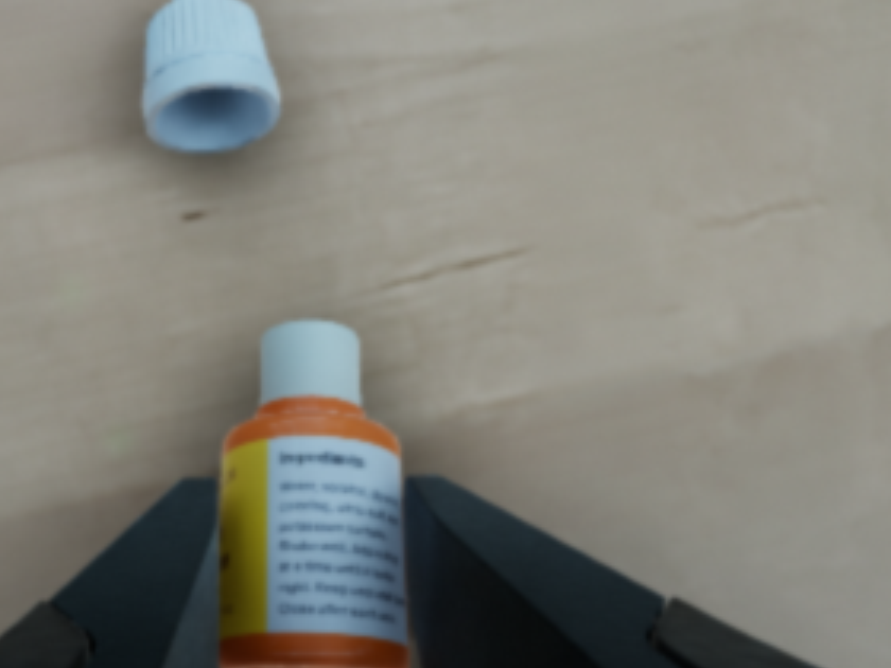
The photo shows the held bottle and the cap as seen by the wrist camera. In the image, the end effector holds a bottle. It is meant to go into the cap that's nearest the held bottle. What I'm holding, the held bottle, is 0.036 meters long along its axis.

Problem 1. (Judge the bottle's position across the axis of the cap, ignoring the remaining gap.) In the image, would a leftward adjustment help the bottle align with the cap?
Yes

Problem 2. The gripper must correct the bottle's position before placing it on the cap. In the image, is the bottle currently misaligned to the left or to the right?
To the right

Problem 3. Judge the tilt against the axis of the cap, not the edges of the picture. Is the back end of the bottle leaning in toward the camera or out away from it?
toward

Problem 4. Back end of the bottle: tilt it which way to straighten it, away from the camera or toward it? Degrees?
Away from the camera, 6°

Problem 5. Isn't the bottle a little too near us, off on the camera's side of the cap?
Yes

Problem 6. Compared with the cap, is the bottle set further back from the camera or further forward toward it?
Further forward

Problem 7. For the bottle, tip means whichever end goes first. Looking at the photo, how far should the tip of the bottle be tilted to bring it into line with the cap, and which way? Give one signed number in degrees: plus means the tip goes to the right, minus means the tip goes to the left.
-7°

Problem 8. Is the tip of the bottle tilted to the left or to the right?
The tip is tilted to the right.

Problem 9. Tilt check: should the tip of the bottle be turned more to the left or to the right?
left
